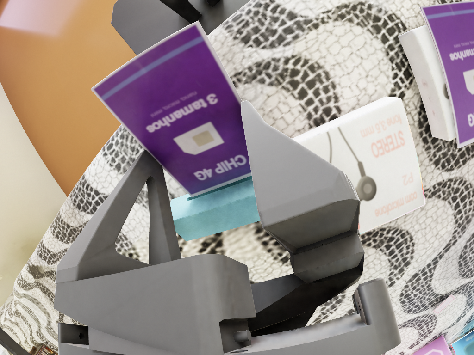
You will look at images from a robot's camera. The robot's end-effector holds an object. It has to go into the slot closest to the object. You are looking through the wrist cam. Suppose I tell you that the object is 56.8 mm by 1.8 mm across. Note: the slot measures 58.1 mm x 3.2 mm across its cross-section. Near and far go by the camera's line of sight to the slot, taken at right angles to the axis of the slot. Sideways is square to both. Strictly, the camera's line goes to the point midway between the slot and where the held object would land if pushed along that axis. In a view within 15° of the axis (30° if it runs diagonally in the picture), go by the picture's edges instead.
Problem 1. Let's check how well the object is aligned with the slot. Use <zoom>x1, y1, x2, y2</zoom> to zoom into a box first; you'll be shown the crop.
<zoom>40, 0, 320, 280</zoom>
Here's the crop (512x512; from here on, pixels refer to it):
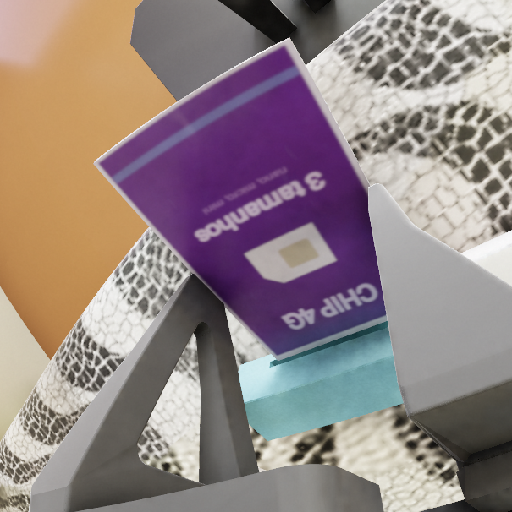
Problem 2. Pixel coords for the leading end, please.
(349, 332)
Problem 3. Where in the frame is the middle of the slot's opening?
(340, 340)
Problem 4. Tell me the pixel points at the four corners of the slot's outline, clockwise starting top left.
(270, 361), (419, 309), (420, 315), (269, 367)
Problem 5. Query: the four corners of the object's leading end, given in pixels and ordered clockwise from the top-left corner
(278, 356), (428, 301), (429, 305), (278, 360)
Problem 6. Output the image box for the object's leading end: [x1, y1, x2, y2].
[278, 301, 429, 360]
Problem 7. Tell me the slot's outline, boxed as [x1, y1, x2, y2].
[269, 309, 420, 367]
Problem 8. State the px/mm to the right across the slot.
2.9
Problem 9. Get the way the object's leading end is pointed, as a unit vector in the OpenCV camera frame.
[0.41, 0.58, 0.71]
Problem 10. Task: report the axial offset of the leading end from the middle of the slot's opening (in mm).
2.6 mm
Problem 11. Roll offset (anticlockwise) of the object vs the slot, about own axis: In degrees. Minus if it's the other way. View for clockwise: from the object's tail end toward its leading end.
1
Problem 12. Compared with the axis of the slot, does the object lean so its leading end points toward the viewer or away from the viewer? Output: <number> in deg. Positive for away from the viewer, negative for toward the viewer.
6
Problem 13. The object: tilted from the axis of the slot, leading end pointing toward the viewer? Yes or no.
no
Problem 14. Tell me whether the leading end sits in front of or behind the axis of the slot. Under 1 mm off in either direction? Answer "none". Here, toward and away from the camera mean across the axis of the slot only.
in front
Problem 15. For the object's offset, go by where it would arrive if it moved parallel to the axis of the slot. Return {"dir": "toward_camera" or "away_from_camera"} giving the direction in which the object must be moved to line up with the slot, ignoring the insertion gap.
{"dir": "away_from_camera"}
